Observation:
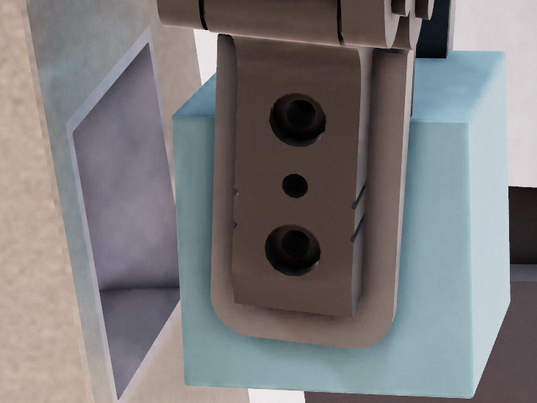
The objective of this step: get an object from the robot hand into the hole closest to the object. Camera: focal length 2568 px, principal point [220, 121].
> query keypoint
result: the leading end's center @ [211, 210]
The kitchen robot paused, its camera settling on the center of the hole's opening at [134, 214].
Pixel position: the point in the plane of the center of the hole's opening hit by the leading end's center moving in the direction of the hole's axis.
[134, 214]
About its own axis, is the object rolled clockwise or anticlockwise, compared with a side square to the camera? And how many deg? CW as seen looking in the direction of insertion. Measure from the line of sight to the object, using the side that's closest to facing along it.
Anticlockwise, 17°
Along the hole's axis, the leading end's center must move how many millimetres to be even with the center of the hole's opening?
10.2 mm
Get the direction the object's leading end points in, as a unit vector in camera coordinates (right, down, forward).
[-0.97, -0.02, 0.23]
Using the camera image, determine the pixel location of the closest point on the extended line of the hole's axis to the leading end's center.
[210, 210]
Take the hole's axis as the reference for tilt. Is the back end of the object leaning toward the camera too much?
No
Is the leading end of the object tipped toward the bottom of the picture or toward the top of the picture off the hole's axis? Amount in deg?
Up, 5°
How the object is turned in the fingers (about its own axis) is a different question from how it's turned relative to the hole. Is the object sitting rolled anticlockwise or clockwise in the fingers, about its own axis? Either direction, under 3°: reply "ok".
Clockwise
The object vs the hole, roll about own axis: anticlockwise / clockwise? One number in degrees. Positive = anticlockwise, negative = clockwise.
-4
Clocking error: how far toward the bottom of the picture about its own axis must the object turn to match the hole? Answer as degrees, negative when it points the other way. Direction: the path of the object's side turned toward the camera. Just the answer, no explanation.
4
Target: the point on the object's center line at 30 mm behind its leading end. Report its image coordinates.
[447, 216]
